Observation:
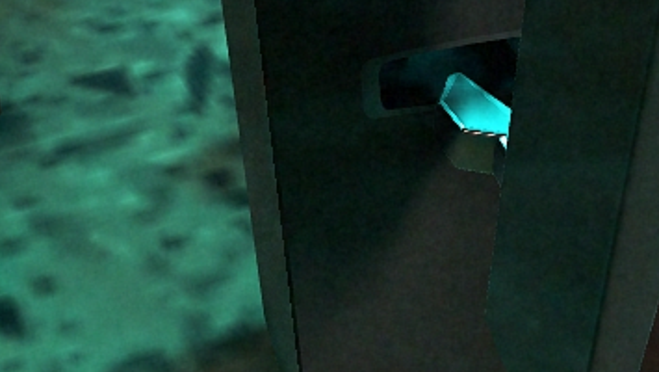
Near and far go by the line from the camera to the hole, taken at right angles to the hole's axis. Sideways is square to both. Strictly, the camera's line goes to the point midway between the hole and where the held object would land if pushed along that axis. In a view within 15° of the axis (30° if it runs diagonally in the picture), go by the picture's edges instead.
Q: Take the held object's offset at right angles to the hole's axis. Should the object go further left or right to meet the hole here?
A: left

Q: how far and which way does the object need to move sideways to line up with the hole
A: 2.3 mm left

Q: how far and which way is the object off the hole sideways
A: 2.3 mm right

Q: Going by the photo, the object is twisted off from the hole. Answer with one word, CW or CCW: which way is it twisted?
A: CW

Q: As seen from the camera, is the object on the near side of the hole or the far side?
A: far

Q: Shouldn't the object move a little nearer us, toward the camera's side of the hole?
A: Yes

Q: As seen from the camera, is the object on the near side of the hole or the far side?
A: far
